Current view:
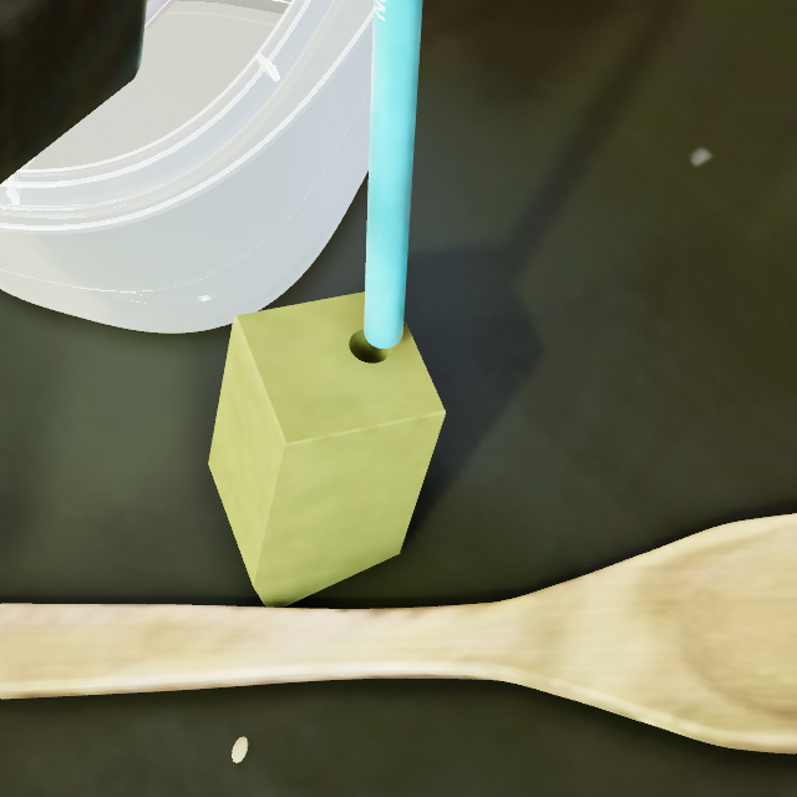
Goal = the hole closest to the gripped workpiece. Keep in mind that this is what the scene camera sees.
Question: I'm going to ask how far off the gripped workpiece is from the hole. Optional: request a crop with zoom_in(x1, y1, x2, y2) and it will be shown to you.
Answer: zoom_in(340, 250, 480, 390)
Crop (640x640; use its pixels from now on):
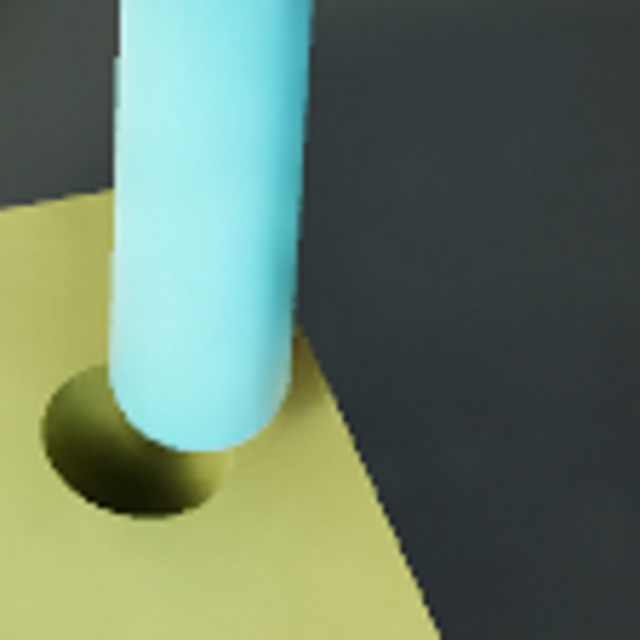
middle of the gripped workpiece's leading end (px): x=199, y=387
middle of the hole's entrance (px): x=138, y=439
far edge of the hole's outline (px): x=158, y=365
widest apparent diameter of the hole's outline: 196 px
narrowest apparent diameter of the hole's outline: 153 px
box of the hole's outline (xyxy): [41, 362, 234, 518]
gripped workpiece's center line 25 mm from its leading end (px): x=215, y=23
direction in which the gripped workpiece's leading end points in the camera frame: [-0.03, 0.52, 0.85]
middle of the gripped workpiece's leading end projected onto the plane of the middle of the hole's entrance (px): x=190, y=420
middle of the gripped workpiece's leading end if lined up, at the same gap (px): x=146, y=406
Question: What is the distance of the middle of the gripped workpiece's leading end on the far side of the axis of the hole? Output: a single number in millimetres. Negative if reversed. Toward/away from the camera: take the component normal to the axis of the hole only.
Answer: +1.6
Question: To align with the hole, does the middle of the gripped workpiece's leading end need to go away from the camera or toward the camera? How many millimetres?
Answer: toward, 1.6 mm
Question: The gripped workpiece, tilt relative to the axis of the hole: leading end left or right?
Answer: right
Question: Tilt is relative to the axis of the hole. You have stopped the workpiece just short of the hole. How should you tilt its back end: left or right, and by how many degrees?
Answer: Right, 7°
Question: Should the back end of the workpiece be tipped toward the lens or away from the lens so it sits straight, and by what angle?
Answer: Away from the lens, 6°
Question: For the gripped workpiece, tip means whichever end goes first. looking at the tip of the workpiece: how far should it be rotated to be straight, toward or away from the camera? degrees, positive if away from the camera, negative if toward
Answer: -6°
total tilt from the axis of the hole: 9 degrees
